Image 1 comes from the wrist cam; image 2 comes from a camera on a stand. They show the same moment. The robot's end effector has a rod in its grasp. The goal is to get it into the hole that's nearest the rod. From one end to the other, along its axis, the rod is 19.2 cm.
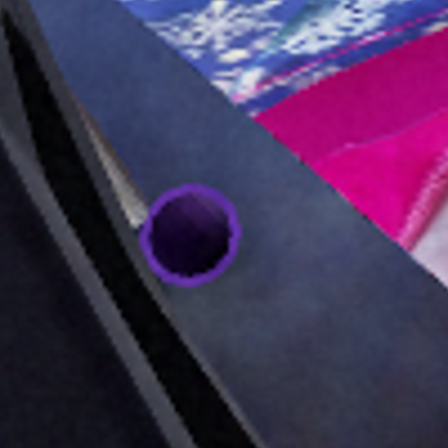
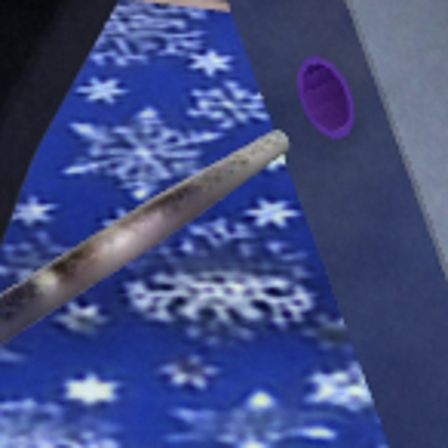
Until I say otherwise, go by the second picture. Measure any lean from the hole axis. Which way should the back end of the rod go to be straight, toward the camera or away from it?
Toward the camera, by 5°.

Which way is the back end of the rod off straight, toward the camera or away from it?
Away from the camera, by 5°.

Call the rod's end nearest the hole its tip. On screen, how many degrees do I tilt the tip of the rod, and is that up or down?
8°, down

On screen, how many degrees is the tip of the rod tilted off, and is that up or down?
8°, up

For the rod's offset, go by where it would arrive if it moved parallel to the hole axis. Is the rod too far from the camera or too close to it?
Too close to the camera, by 2 mm.

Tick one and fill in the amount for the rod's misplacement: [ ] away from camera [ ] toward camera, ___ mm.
Toward camera, 2 mm

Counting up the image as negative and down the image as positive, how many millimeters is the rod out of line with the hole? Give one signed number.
+2 mm

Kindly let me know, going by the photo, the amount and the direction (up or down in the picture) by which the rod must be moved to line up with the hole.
Up, 2 mm

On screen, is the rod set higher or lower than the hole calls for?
lower
